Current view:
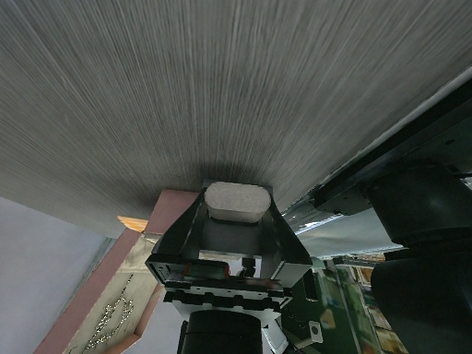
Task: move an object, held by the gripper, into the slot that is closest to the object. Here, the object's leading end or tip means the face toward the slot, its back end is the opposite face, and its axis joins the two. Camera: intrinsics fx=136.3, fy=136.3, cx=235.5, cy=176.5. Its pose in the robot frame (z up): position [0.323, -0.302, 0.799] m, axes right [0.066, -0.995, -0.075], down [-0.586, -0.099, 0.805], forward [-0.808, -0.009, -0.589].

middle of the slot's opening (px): [235, 212]
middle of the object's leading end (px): [235, 209]
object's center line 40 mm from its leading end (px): [237, 197]
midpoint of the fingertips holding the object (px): [236, 198]
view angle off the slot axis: 21°
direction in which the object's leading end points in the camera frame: [-0.05, 0.53, 0.85]
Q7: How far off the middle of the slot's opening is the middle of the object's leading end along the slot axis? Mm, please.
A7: Can't tell exactly at this size: roughly 0 to 11 mm. A closer look would help.
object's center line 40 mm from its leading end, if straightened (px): [237, 194]
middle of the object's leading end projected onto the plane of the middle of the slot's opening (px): [235, 211]
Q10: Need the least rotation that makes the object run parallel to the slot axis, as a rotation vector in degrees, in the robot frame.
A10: [0, 4, 0]
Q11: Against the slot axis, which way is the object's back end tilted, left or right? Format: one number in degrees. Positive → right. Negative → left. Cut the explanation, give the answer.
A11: 0
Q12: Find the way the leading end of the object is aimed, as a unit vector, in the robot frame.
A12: [-1.00, 0.00, -0.07]
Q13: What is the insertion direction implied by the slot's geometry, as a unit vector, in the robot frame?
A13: [-1.00, 0.00, 0.00]
